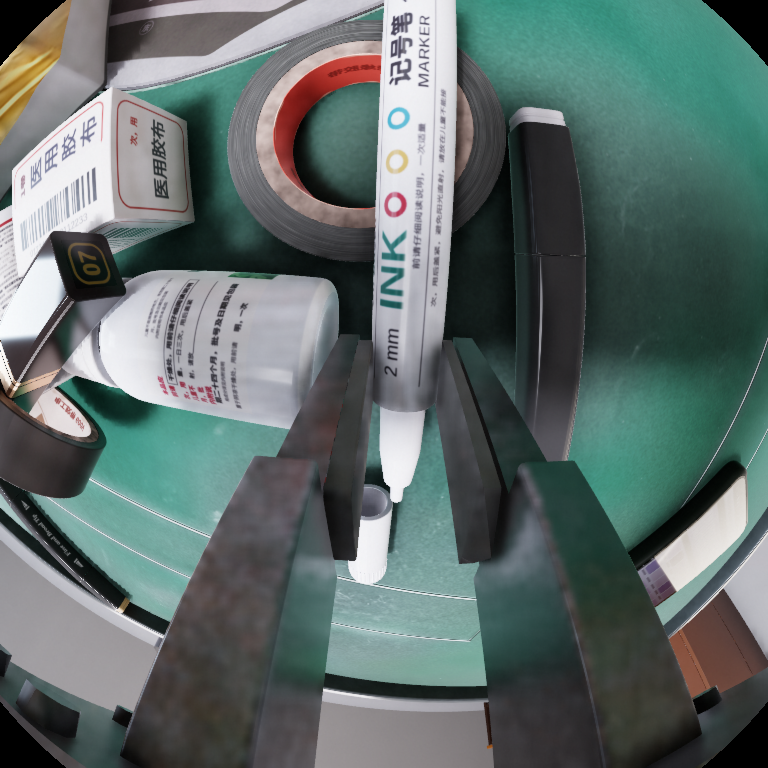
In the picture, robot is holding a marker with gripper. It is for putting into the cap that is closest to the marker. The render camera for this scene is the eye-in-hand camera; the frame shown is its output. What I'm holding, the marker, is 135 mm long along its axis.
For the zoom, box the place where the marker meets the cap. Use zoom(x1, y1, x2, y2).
zoom(310, 400, 490, 580)
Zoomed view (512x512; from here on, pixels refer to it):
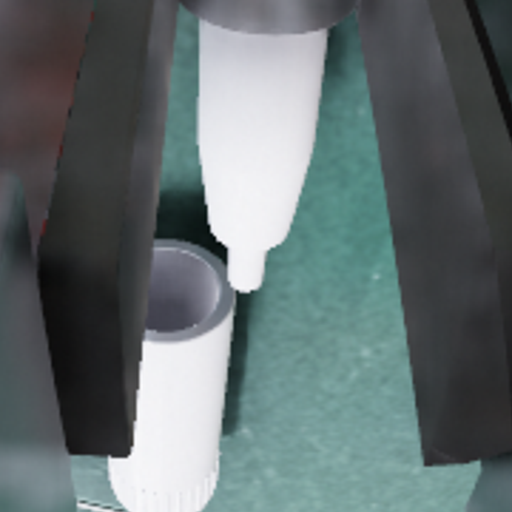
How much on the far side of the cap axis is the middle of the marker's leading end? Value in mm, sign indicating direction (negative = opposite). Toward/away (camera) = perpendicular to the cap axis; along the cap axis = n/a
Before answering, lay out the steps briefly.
Leading end at (244, 287), cap at (165, 288)
Gap along the axis ≈ 6.1 mm
Pushed straight in, it lands at (241, 325)
Its miss has a component of 32.8 px closer to the camera
Scale that way ≈ 7.45 px/mm
Offset = 32.8 / 7.45 = 4.4 mm
=> -4.4
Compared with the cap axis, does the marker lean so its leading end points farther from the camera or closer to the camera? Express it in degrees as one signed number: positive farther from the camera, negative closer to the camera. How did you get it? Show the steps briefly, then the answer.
If it were straight, the marker would be seen about 40° from end-on
It's seen about 46° from end-on
Its back end leans 46 - 40 = 6° farther from the camera, so its leading end points closer to the camera
=> -6
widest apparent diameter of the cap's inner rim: 107 px
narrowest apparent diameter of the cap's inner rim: 81 px
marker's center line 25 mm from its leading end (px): (261, 70)
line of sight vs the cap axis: 40 degrees
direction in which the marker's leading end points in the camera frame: [-0.03, 0.91, 0.42]
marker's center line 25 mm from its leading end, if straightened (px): (263, 87)
